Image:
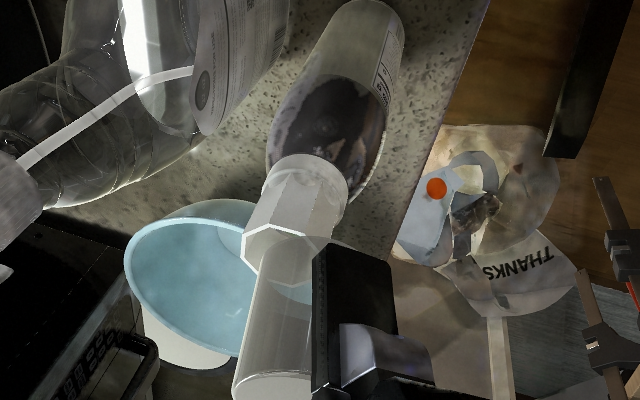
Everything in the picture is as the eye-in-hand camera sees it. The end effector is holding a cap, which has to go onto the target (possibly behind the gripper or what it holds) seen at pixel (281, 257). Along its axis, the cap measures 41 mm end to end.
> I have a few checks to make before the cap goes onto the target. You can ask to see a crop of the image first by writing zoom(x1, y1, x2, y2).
zoom(210, 140, 470, 400)
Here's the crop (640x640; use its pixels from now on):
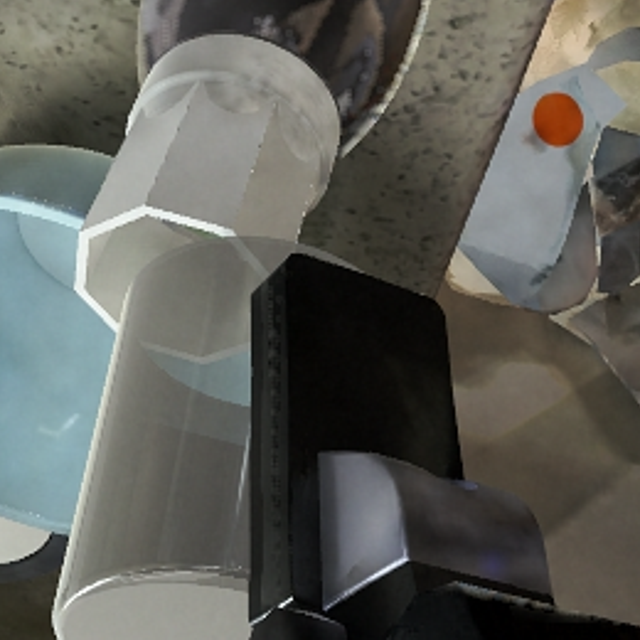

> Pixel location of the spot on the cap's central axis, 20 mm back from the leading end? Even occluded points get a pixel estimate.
[241, 472]

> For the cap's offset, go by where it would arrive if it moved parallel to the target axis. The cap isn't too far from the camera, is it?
No, it isn't.

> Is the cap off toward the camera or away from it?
toward

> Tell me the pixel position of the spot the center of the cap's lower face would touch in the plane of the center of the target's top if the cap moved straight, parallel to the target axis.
[274, 290]

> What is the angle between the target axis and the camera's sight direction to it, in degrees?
49°

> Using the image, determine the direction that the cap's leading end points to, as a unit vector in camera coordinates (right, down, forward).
[0.11, -0.68, 0.72]

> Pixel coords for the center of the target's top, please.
[176, 289]

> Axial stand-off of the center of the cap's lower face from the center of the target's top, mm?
7 mm

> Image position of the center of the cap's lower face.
[262, 332]

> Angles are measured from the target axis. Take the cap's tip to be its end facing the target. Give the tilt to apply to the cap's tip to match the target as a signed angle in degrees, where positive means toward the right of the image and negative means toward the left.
+6°

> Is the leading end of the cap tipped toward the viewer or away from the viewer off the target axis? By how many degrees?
Toward, 2°

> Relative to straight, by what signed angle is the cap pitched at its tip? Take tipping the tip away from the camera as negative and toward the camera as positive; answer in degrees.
+2°
